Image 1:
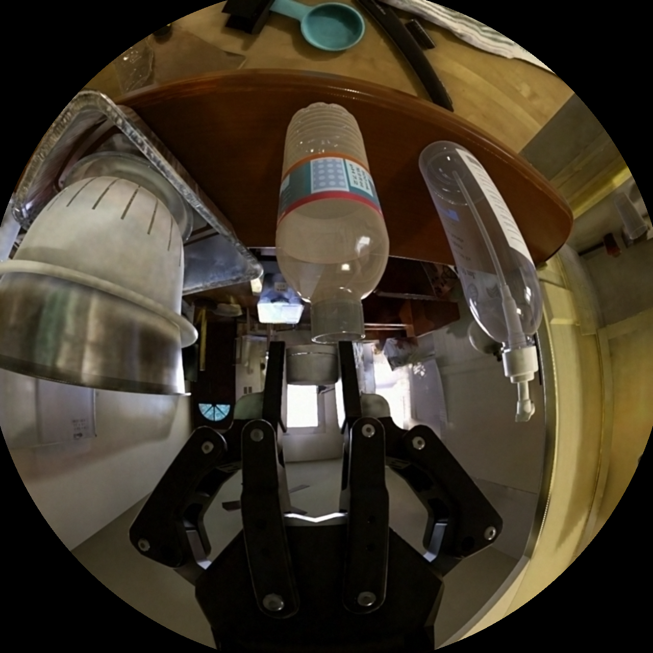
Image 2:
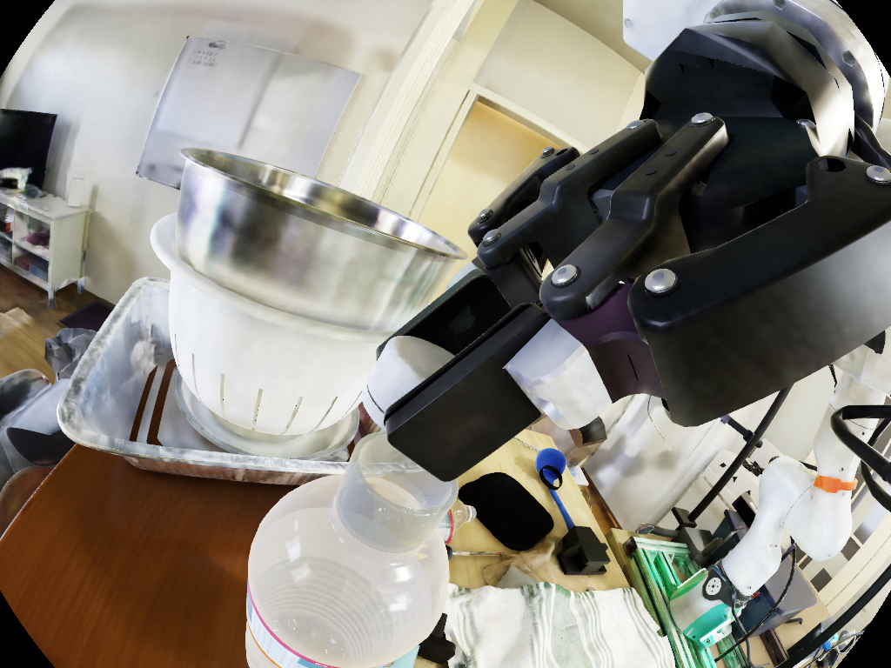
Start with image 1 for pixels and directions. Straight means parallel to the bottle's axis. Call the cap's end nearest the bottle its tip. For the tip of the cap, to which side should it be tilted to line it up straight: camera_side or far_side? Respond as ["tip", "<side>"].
["tip", "camera_side"]
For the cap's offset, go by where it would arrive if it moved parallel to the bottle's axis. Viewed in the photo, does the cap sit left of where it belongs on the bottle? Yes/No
Yes
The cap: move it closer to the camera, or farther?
Farther
